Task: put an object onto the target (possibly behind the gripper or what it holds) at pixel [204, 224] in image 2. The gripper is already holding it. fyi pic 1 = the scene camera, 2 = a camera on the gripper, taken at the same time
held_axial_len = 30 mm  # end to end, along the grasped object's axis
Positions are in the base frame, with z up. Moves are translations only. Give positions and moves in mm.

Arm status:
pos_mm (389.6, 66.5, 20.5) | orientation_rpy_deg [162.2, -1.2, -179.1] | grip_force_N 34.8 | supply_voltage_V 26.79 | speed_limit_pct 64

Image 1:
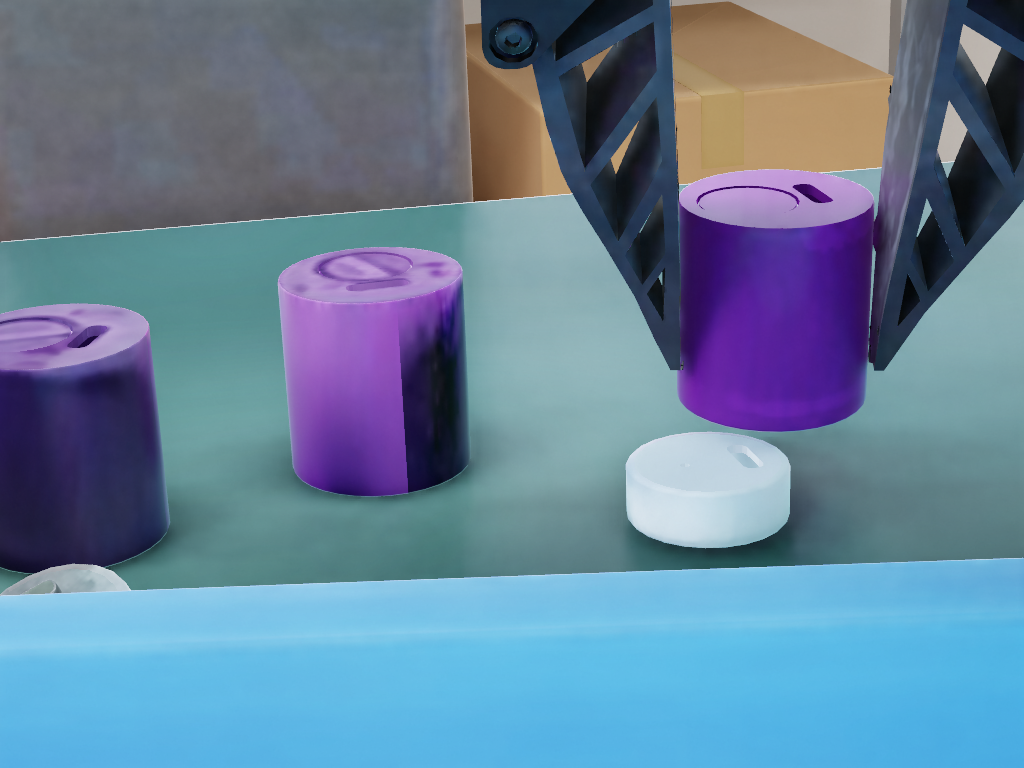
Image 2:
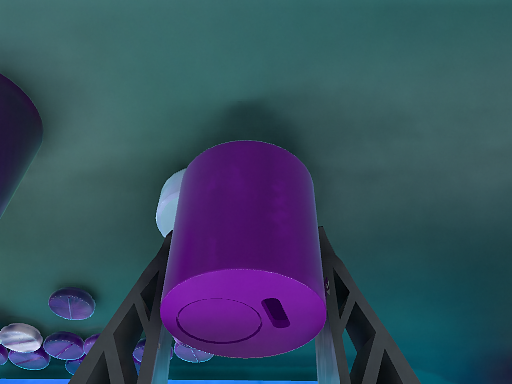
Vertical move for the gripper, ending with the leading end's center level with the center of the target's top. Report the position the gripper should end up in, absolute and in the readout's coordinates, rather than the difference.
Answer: (389.6, 66.5, 16.3)
